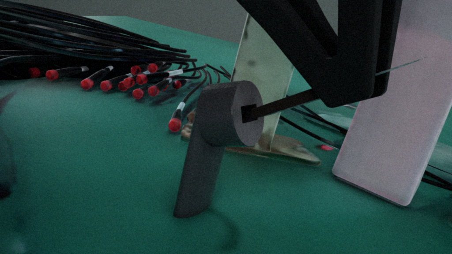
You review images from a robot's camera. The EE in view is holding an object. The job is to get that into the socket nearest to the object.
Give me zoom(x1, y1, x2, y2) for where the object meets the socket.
zoom(200, 30, 350, 180)
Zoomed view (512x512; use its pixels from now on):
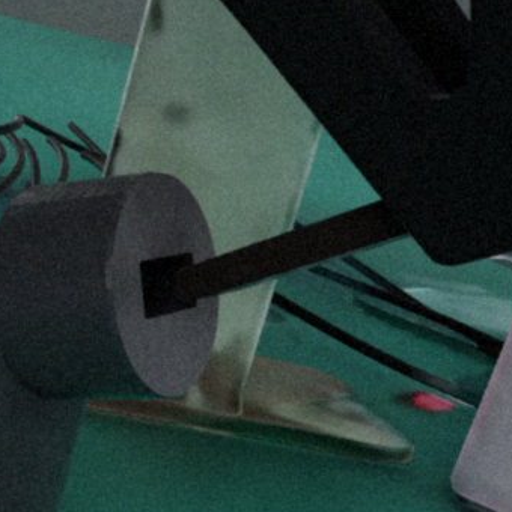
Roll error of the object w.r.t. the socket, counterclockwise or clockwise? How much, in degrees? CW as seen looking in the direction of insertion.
counterclockwise, 0.3°
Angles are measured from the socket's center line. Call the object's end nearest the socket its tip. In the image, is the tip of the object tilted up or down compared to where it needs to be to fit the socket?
down
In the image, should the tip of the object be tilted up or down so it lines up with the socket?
up
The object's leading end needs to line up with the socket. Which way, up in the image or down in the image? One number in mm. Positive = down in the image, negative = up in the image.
0
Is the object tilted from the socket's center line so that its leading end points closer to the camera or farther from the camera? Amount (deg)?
farther, 11.7°
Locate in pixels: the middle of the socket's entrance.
[169, 284]
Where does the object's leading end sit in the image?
[200, 283]
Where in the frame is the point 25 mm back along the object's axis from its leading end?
[383, 223]
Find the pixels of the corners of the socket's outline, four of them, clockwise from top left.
[139, 261], [192, 252], [197, 306], [145, 320]
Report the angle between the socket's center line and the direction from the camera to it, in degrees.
61.7°
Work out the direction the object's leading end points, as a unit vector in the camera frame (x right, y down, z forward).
[-0.69, 0.22, 0.68]
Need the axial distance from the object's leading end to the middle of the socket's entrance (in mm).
4 mm
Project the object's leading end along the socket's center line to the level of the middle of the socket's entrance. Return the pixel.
[171, 285]
